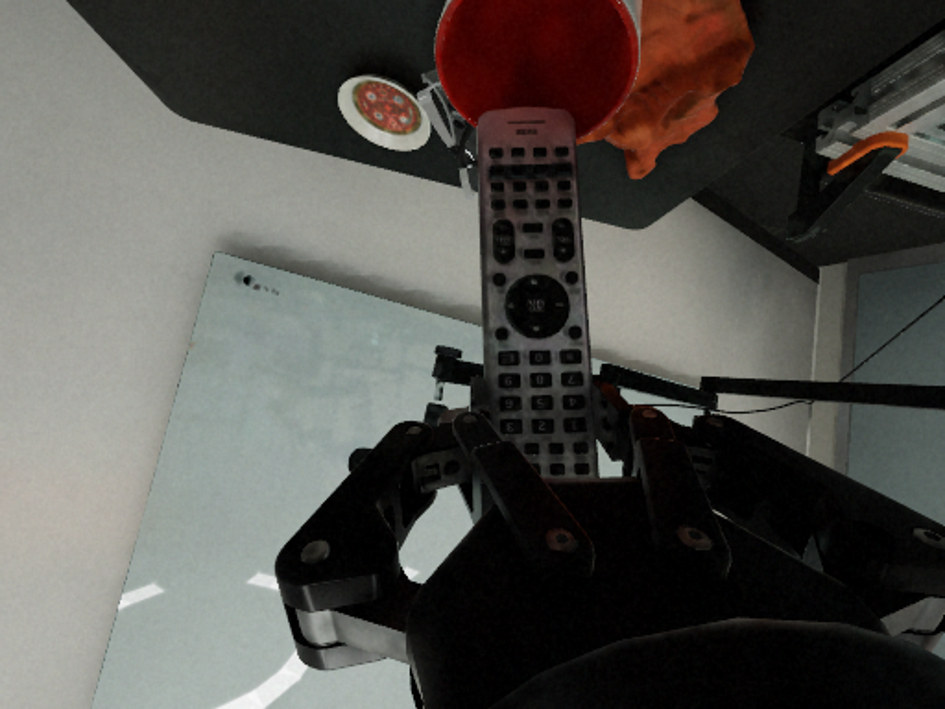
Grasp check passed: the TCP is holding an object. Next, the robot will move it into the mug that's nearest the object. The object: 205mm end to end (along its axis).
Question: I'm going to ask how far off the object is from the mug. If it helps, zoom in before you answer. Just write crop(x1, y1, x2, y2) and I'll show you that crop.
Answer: crop(260, 0, 820, 560)
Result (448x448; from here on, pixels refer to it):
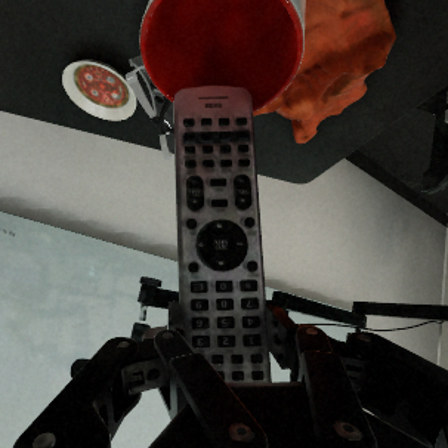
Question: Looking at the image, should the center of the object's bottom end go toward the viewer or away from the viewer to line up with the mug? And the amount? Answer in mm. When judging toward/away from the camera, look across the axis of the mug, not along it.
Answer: 18.6 mm toward
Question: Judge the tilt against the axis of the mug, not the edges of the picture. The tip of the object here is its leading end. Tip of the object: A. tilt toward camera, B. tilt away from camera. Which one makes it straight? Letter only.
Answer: A
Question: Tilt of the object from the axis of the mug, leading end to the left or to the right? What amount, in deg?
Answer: 12° left
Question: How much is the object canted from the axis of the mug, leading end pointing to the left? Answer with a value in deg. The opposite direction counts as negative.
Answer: 12
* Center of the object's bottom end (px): (210,93)
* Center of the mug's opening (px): (217,63)
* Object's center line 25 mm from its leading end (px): (212,129)
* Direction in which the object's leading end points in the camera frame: [-0.03, -0.99, 0.13]
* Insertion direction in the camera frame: [0.18, -0.98, 0.10]
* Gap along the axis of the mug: 2.8 mm
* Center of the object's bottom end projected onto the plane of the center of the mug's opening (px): (210,89)
